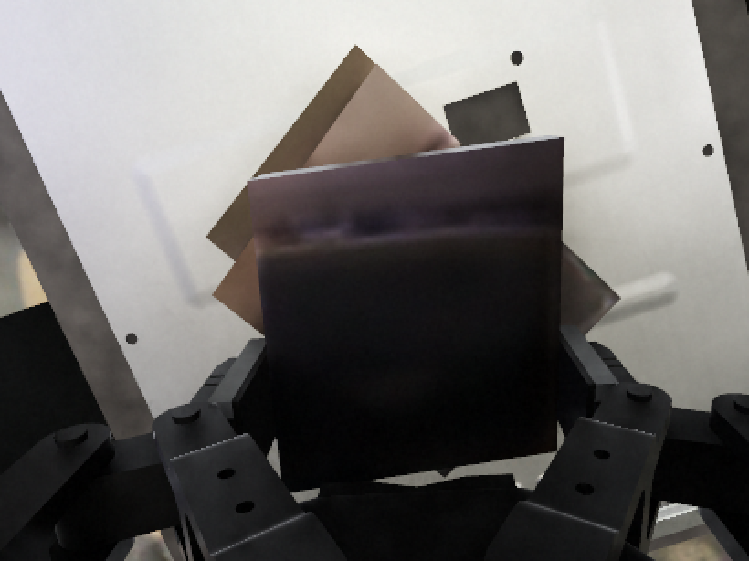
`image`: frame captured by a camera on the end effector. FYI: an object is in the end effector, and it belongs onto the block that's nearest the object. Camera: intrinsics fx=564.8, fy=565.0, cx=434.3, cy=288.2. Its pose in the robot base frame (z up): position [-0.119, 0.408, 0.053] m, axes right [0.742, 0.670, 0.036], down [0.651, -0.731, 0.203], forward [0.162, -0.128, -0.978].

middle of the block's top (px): [412, 288]
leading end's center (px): [411, 309]
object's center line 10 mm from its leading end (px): [411, 322]
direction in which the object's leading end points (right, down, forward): [-0.04, -0.29, 0.96]
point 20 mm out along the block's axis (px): [412, 305]
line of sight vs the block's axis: 12°
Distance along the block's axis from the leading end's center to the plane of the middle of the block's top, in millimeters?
Can't tell exactly from nearly end-on: about 0 to 15 mm. A side view would settle it.
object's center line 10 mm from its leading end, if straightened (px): [411, 319]
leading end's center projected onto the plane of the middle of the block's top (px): [411, 305]
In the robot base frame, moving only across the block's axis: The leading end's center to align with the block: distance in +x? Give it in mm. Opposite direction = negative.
-3.0
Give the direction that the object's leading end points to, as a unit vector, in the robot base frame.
[-0.06, 0.06, -1.00]
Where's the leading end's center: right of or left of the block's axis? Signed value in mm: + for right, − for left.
-0.4
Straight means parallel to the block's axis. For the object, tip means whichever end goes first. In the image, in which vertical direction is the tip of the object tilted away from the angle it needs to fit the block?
Up
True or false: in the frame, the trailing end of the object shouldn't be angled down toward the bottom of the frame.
True
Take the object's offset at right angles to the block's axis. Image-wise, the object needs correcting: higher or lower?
Higher
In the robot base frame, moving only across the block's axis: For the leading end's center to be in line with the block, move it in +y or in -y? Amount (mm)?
3.8 mm +y
